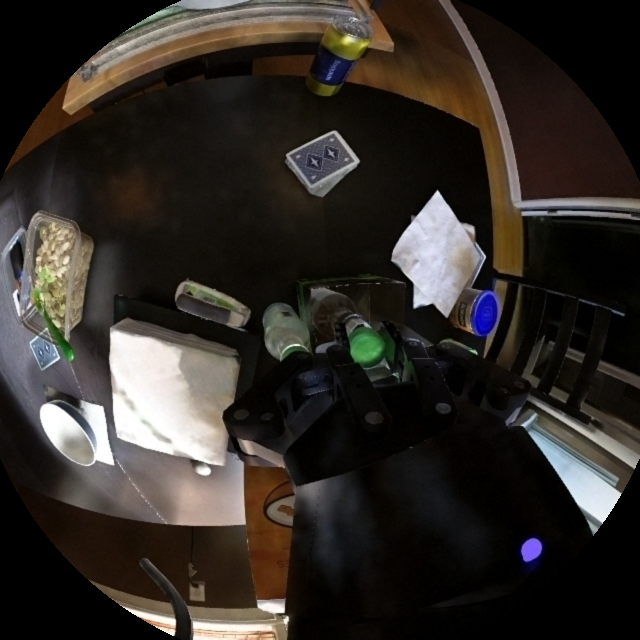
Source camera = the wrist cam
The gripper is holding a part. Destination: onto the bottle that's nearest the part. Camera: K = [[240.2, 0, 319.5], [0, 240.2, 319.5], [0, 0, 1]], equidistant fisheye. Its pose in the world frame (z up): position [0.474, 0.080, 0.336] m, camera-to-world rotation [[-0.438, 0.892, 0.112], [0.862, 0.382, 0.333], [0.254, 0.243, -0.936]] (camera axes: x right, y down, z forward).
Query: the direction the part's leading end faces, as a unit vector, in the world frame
[-0.09, 0.24, -0.97]
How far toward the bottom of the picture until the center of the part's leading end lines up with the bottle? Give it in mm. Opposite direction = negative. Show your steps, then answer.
Leading end at (363, 344), bottle at (361, 333)
Gap along the axis ≈ 26.6 mm
Pushed straight on, it lands at (349, 333)
Its miss has a component of 1.6 px toward the top of the picture
Scale that way ≈ 1.16 px/mm
Offset = 1.6 / 1.16 = 1.4 mm
=> +1.4
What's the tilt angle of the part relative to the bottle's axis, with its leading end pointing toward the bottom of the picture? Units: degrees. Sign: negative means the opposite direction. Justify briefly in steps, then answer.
Leading end at (363, 344)
10 mm back along its center line: (366, 348)
If it were straight, that would be at (369, 349)
The difference has a component of 0.4 px toward the top of the picture
At about 1.38 px/mm, that's 0.4 / 1.38 = 0.3 mm
Its back end leans asin(0.3 / 10) = 2° that way, so its leading end points toward the bottom of the picture
=> +2
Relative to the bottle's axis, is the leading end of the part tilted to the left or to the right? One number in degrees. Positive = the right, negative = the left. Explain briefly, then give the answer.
Leading end at (363, 344)
10 mm back along its center line: (366, 348)
If it were straight, that would be at (369, 349)
The difference has a component of 3.5 px to the left
At about 1.34 px/mm, that's 3.5 / 1.34 = 2.6 mm
Its back end leans asin(2.6 / 10) = 15° that way, so its leading end points to the right
=> +15
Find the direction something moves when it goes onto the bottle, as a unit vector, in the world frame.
[0.00, 0.00, -1.00]
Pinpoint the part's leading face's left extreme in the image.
(345, 344)
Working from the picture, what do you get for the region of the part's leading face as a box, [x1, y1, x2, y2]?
[345, 326, 380, 360]
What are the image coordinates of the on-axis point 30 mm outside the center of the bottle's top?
(378, 346)
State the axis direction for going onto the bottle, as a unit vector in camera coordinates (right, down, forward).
[-0.25, -0.24, 0.94]
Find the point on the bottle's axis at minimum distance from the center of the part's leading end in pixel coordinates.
(376, 344)
